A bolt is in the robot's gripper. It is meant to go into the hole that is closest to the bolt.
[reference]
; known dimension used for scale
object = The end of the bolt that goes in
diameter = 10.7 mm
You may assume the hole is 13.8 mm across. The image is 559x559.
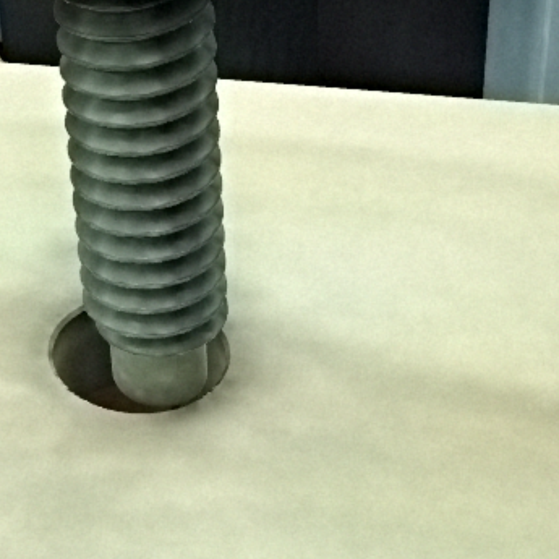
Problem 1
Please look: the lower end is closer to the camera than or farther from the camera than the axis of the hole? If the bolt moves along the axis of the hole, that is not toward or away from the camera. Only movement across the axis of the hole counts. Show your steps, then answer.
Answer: Lower end at (160, 378), hole at (137, 350)
Gap along the axis ≈ 0.4 mm
Pushed straight in, it lands at (160, 381)
Its miss has a component of 31.1 px closer to the camera
Scale that way ≈ 8.37 px/mm
Offset = 31.1 / 8.37 = 3.7 mm
=> Closer
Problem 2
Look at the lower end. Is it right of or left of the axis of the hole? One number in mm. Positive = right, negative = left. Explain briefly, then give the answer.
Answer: Lower end at (160, 378), hole at (137, 350)
Gap along the axis ≈ 0.4 mm
Pushed straight in, it lands at (160, 381)
Its miss has a component of 20.6 px right
Scale that way ≈ 12.59 px/mm
Offset = 20.6 / 12.59 = 1.6 mm
=> 1.6
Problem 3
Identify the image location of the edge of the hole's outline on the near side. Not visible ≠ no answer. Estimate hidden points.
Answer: (140, 411)
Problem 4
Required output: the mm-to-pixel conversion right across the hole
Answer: 12.4
